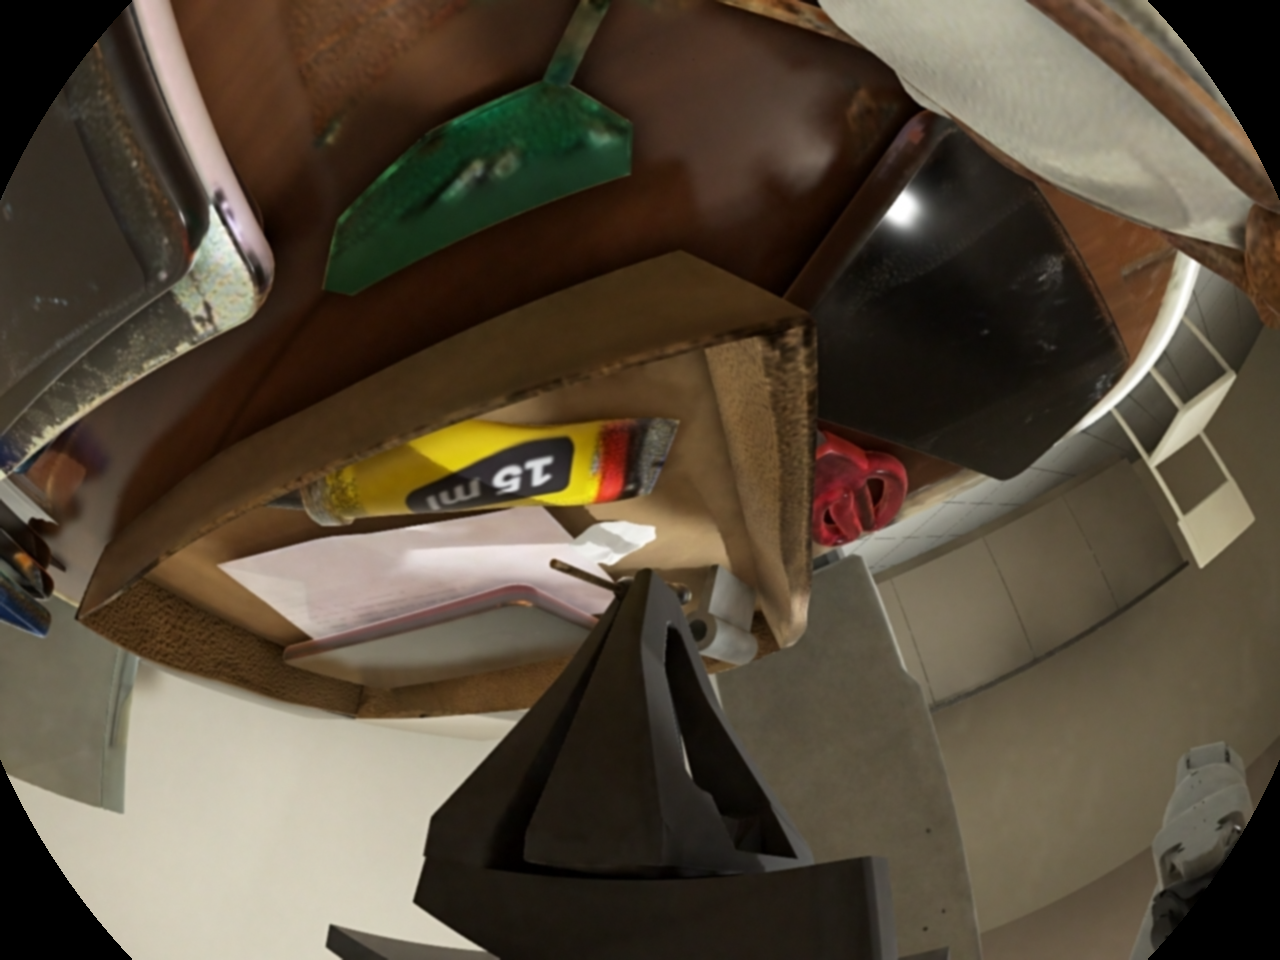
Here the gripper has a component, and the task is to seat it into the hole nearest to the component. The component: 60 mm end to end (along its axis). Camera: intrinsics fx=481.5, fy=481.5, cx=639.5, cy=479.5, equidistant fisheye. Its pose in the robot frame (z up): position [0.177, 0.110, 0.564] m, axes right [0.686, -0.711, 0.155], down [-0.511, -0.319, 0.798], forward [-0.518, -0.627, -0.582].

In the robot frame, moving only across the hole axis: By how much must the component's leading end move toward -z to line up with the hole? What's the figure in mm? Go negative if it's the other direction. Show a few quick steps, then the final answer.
Move toward the bottom of the picture ≈ 8.3 mm, along [-0.64, 0.15, 0.76]
Move away from the viewer ≈ 2.7 mm, along [-0.73, 0.18, -0.66]
z: 8.3 × 0.76 + 2.7 × -0.66 = 4.5 mm
Answer: -4.5
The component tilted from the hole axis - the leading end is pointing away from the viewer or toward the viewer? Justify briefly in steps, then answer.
If it were straight, the component would be seen about 31° from end-on
It's seen about 25° from end-on
Its tail end leans 31 - 25 = 6° toward the viewer, so its leading end points away from the viewer
Answer: away
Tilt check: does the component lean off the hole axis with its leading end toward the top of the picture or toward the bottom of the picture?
up
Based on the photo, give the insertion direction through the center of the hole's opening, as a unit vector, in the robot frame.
[-0.23, -0.97, 0.00]
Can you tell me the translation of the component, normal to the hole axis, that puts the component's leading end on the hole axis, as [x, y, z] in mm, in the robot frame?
[-7.3, 1.8, 4.5]
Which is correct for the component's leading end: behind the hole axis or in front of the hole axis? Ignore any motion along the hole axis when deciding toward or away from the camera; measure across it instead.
in front
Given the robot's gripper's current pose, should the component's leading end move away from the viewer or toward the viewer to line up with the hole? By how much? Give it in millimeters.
2.7 mm away
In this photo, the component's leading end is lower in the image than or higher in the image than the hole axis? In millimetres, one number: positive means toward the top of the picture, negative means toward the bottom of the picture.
+8.3
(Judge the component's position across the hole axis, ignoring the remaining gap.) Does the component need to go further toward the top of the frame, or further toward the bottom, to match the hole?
Further toward the bottom
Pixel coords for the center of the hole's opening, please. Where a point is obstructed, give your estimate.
(697, 630)
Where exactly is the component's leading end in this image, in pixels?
(681, 595)
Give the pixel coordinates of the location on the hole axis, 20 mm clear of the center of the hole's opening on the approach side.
(668, 619)
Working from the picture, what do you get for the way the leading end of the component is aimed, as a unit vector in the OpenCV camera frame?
[0.49, 0.27, 0.83]
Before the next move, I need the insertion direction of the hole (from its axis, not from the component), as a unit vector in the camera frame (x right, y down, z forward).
[0.53, 0.43, 0.73]
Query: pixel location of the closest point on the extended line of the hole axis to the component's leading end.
(663, 616)
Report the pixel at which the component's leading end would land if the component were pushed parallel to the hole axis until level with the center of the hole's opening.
(713, 611)
